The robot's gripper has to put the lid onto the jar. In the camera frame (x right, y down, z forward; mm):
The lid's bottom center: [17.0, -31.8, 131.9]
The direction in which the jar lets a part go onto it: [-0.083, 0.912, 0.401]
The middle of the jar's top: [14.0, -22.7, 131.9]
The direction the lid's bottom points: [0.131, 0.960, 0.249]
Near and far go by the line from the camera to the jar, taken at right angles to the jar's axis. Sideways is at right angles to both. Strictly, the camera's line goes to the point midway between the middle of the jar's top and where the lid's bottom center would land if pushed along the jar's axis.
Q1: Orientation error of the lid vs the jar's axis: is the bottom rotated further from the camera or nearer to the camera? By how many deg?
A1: 8 degrees nearer
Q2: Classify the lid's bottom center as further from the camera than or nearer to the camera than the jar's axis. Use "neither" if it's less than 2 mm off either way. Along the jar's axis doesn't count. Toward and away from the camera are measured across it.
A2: Further
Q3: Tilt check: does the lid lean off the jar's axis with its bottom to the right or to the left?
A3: Right
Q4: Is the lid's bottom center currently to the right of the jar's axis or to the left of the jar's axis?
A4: Right
